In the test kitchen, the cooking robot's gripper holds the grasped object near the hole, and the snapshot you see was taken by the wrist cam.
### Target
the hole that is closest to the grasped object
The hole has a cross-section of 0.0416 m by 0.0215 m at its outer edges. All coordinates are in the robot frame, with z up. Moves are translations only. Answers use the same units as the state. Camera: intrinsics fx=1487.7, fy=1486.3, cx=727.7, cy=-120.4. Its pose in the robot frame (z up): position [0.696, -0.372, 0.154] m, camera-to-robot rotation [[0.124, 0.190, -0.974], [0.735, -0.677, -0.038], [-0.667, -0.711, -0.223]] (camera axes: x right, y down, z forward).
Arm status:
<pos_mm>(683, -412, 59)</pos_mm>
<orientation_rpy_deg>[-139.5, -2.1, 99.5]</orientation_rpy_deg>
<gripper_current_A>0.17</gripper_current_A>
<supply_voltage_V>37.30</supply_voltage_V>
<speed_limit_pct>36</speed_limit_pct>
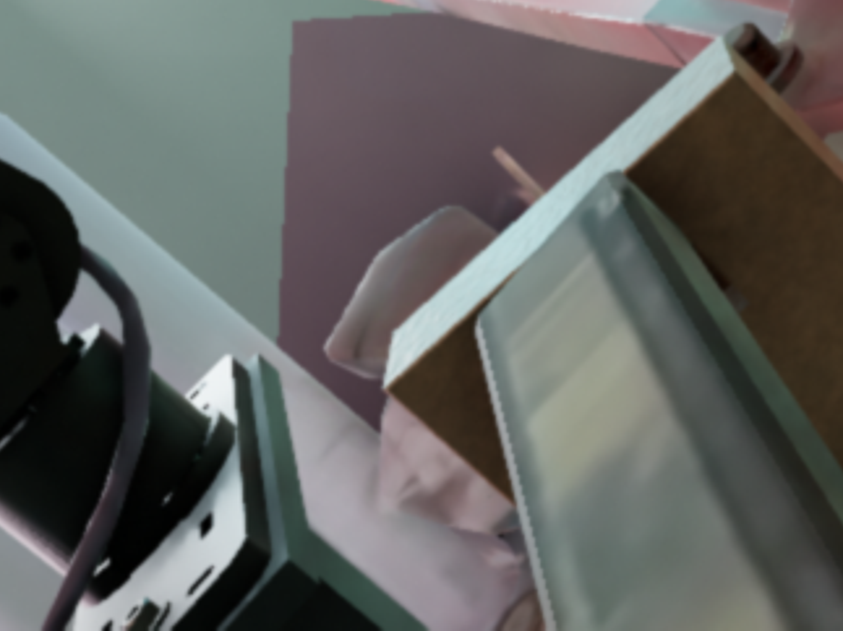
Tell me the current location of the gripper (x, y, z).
(683, -412, 59)
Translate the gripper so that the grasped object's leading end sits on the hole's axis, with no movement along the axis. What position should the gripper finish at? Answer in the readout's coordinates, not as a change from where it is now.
(683, -416, 42)
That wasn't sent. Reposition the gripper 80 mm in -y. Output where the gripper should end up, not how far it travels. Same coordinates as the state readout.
(683, -492, 59)
